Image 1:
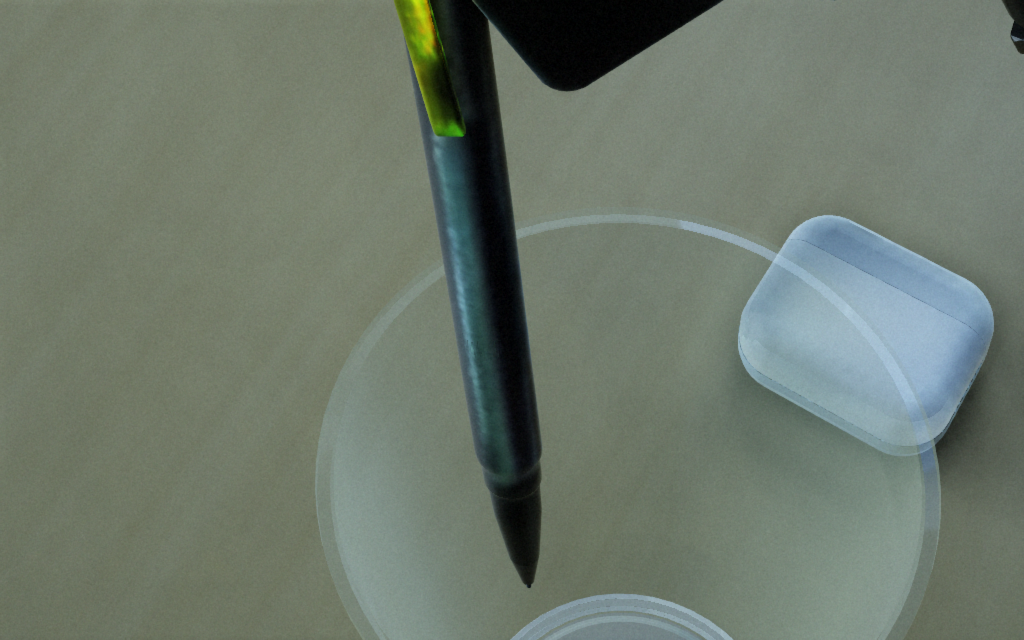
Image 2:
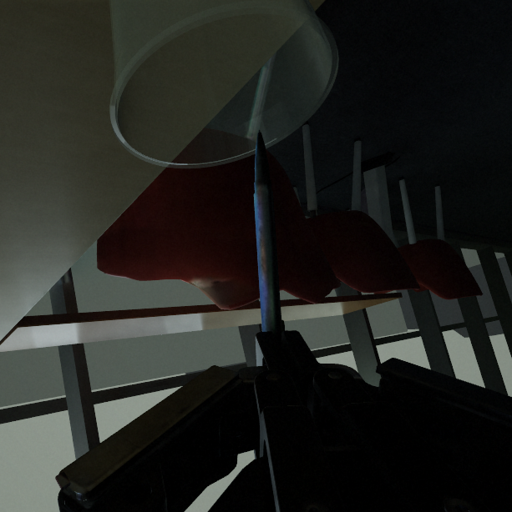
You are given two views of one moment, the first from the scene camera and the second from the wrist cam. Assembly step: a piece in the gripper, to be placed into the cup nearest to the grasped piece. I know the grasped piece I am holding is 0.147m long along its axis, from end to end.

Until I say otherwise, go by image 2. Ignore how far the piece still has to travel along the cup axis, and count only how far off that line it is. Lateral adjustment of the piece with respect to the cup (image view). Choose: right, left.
Left

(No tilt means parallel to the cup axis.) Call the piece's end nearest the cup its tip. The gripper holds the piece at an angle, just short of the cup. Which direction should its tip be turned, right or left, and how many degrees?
Left, 10 degrees

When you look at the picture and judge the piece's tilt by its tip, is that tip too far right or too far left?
The tip is too far right.

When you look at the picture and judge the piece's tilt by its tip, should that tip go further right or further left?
The tip should go further left.

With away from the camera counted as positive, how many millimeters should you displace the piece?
-21 mm

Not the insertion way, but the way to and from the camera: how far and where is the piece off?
21 mm too far from the camera
